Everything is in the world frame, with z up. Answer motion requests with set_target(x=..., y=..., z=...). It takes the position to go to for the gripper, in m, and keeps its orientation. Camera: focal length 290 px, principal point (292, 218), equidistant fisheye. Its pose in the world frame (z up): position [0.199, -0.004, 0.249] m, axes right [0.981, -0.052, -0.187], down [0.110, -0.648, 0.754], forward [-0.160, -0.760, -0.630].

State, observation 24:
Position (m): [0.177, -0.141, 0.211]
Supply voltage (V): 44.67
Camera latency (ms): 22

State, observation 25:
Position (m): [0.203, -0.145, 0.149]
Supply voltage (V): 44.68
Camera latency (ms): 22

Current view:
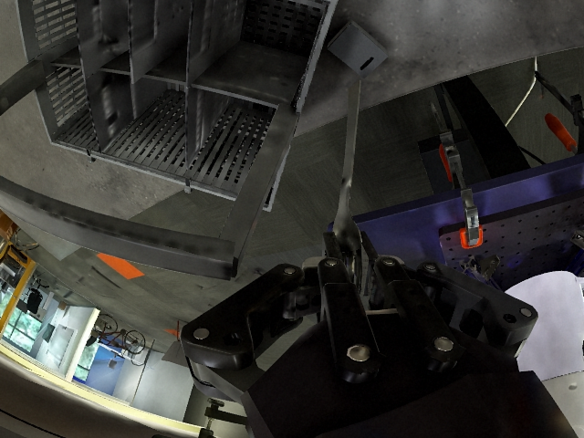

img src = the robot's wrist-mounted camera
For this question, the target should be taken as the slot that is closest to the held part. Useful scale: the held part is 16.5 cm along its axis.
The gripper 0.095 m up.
set_target(x=0.203, y=-0.145, z=0.244)
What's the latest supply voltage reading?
44.68 V
